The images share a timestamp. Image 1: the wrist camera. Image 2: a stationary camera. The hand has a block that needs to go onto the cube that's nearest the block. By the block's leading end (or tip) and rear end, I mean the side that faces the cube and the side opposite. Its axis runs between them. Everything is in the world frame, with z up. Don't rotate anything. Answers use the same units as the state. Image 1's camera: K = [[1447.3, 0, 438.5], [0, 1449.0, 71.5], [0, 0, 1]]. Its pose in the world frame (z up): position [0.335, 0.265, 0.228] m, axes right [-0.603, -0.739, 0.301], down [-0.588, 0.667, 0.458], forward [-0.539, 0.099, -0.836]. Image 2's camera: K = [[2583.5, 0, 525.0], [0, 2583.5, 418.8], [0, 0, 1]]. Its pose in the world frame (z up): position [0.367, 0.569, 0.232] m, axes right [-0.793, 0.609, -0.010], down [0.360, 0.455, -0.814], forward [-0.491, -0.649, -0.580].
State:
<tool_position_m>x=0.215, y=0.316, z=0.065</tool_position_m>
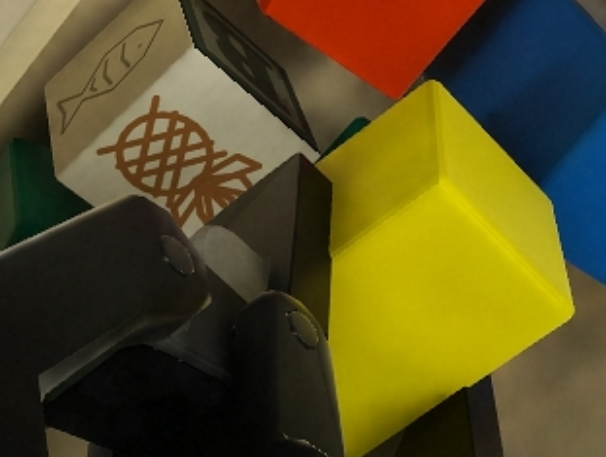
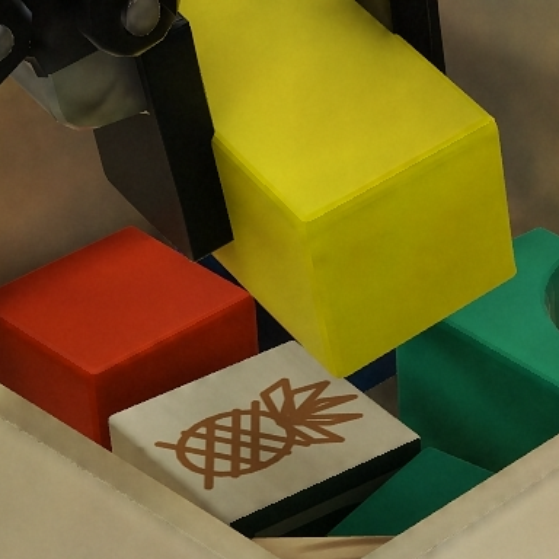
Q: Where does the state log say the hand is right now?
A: x=0.215, y=0.316, z=0.065
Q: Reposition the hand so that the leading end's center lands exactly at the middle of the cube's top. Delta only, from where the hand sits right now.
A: x=0.014, y=0.011, z=-0.024
